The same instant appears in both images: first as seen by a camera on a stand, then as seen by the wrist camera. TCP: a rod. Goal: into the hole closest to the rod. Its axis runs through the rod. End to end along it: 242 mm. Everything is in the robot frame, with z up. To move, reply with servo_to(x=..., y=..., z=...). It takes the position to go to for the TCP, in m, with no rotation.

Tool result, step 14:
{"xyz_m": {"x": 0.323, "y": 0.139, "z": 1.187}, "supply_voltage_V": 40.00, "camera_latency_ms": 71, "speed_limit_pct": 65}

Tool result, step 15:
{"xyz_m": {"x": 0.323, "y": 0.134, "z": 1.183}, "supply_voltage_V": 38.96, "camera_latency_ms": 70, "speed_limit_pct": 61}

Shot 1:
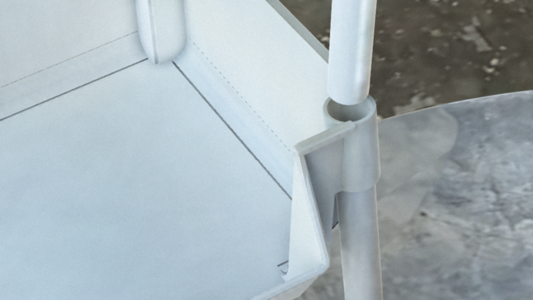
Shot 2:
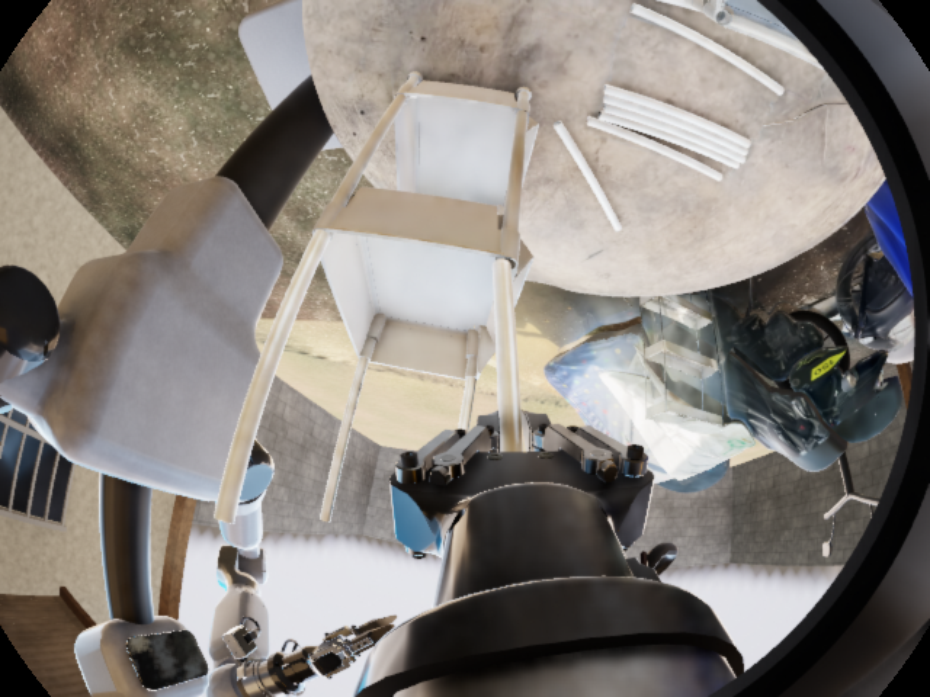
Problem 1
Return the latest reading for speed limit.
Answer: 61%

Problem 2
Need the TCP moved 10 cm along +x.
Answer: servo_to(x=0.423, y=0.134, z=1.183)

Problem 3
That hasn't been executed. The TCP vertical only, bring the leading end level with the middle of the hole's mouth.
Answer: servo_to(x=0.323, y=0.134, z=1.179)
